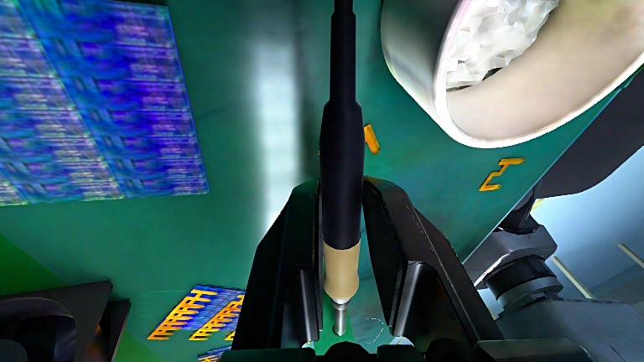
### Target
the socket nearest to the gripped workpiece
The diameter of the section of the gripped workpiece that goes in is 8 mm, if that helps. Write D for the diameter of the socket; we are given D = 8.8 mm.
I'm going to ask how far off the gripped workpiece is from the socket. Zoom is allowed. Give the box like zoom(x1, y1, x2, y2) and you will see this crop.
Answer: zoom(300, 262, 400, 362)
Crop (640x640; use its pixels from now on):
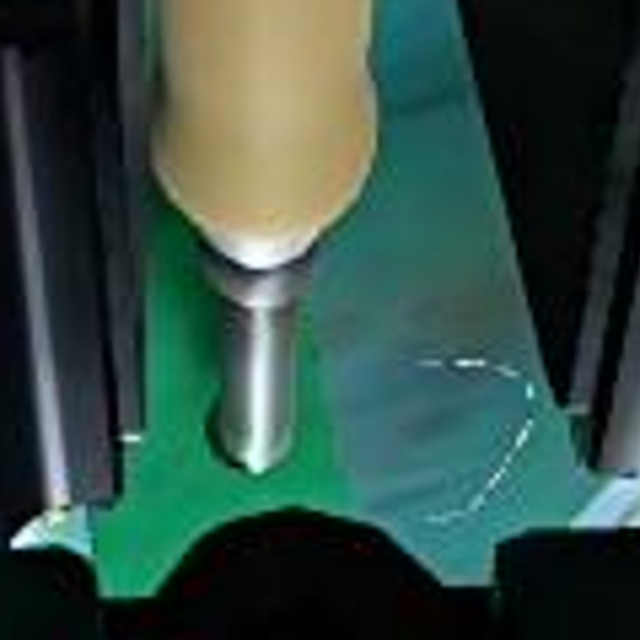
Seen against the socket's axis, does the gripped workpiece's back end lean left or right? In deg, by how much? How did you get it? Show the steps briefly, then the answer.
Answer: Leading end at (256, 466)
50 mm back along its center line: (258, 275)
If it were straight, that would be at (256, 317)
The difference has a component of 3.8 px right
At about 10.36 px/mm, that's 3.8 / 10.36 = 0.4 mm
Its back end leans asin(0.4 / 50) = 0° that way
=> 0 deg
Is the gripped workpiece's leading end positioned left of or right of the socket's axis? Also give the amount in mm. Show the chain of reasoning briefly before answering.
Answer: Leading end at (256, 466), socket at (241, 428)
Gap along the axis ≈ 1.9 mm
Pushed straight in, it lands at (256, 471)
Its miss has a component of 13.8 px right
Scale that way ≈ 8.43 px/mm
Offset = 13.8 / 8.43 = 1.6 mm
=> 1.6 mm right
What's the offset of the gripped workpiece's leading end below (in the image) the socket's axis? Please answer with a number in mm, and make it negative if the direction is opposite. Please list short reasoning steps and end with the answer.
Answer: Leading end at (256, 466), socket at (241, 428)
Gap along the axis ≈ 1.9 mm
Pushed straight in, it lands at (256, 471)
Its miss has a component of 43.7 px down in the image
Scale that way ≈ 9.42 px/mm
Offset = 43.7 / 9.42 = 4.6 mm
=> 4.6
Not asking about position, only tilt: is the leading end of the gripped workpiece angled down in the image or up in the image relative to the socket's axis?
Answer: Down
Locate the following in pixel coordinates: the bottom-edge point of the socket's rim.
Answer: (242, 469)
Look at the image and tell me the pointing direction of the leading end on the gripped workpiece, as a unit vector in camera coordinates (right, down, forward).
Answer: [0.04, 0.76, 0.65]
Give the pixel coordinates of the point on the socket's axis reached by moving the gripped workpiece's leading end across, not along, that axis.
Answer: (241, 423)
